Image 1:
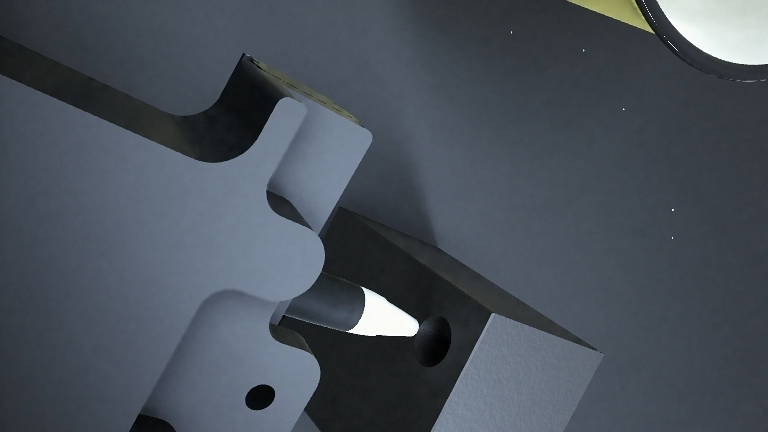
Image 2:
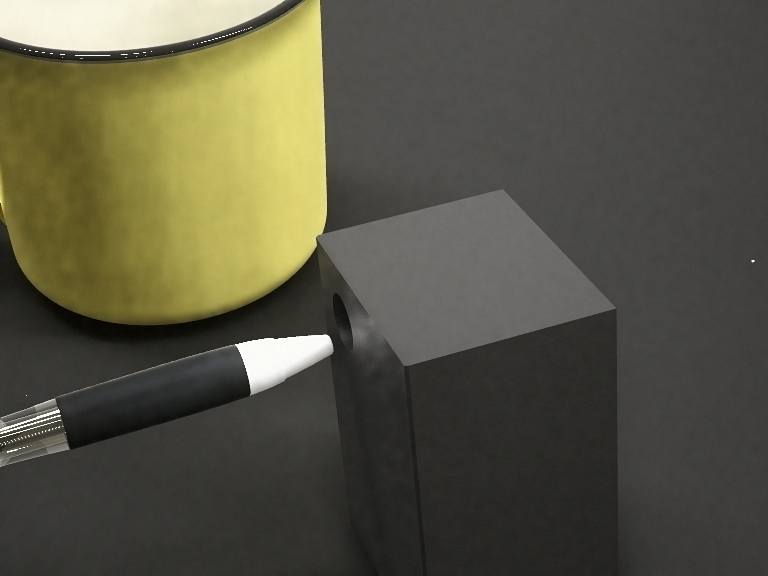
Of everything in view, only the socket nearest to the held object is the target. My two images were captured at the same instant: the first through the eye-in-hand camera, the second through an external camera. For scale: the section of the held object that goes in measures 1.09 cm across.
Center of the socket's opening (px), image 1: (432, 340)
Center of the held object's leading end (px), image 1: (413, 328)
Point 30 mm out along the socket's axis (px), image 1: (327, 307)
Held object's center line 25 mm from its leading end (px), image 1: (325, 299)
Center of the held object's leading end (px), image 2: (330, 343)
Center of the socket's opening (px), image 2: (342, 322)
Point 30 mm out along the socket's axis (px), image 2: (194, 361)
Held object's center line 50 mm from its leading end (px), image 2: (82, 417)
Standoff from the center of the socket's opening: 2.9 mm
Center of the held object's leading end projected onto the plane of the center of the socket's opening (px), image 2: (344, 340)
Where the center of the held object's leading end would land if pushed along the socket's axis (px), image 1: (422, 330)
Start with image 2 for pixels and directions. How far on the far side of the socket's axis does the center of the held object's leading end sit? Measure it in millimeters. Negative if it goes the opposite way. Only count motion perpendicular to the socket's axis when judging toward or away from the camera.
2.8
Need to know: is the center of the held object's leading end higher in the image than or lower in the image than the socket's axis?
Lower
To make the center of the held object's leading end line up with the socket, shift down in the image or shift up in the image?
Up
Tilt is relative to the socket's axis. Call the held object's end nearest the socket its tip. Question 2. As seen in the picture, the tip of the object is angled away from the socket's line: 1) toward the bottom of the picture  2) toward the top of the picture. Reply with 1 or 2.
2
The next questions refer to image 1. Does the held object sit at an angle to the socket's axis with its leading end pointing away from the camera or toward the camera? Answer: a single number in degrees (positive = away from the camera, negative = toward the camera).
-2
